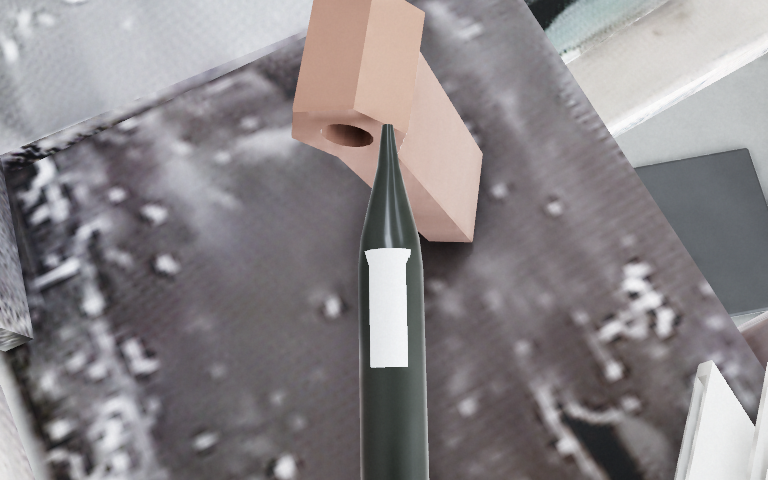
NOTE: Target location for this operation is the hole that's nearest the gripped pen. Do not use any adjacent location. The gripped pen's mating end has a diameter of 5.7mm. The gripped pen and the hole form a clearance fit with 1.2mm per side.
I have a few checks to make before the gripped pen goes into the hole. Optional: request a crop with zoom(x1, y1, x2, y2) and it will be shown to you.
zoom(220, 30, 510, 320)
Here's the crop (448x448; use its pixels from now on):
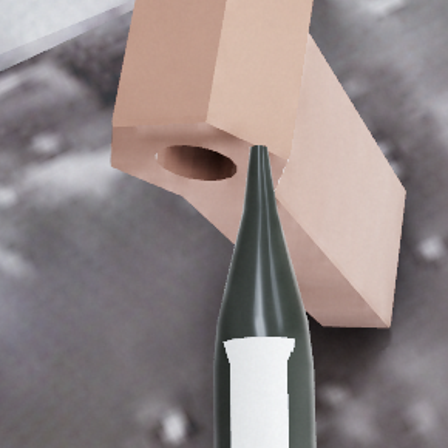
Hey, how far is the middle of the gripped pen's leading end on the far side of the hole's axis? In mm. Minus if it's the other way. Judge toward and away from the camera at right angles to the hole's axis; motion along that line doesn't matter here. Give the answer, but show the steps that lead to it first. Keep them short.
Leading end at [258, 148], hole at [196, 163]
Gap along the axis ≈ 1.4 mm
Pushed straight in, it lands at [260, 134]
Its miss has a component of 39.9 px towards the camera
Scale that way ≈ 4.38 px/mm
Offset = 39.9 / 4.38 = 9.1 mm
Answer: -9.1
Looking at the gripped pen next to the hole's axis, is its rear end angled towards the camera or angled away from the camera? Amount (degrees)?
away, 5°
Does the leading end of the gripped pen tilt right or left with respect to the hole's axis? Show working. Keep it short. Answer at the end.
Leading end at [258, 148]
20 mm back along its center line: [263, 368]
If it were straight, that would be at [225, 362]
The difference has a component of 38.8 px right
At about 11.65 px/mm, that's 38.8 / 11.65 = 3.3 mm
Its rear end leans asin(3.3 / 20) = 9° that way, so its leading end points left
Answer: left
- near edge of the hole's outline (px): [198, 146]
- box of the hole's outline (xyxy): [155, 145, 237, 180]
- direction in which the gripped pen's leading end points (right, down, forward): [-0.02, -0.98, 0.18]
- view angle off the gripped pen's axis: 71°
